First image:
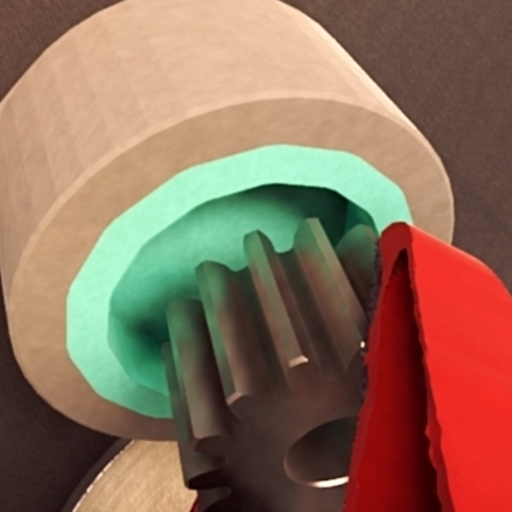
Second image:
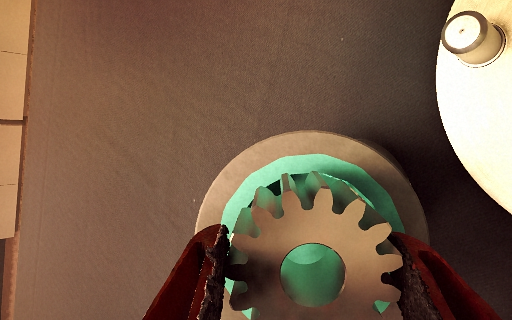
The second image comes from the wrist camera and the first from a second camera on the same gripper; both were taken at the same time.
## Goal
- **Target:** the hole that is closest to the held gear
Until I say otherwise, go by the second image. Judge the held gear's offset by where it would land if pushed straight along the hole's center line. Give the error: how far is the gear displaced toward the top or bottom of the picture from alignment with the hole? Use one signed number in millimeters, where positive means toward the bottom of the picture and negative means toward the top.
-4 mm
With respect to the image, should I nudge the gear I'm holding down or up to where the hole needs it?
down
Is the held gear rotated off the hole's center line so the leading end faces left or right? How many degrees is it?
0°
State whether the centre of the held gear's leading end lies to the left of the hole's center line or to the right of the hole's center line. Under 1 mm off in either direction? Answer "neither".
left
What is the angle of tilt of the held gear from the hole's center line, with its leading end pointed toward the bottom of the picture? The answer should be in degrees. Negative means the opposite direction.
-8
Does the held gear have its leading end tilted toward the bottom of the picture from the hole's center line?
no
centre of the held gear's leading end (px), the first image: (293, 326)
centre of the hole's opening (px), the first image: (253, 305)
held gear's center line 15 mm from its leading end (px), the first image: (318, 395)
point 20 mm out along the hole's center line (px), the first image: (298, 398)
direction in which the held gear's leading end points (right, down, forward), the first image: [-0.25, -0.69, 0.68]
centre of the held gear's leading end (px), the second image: (304, 239)
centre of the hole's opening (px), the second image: (310, 247)
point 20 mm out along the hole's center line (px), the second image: (317, 264)
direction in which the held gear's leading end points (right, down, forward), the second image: [0.05, -0.11, 0.99]
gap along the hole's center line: 7 mm
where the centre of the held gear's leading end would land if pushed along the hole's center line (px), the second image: (302, 235)
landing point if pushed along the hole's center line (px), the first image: (278, 298)
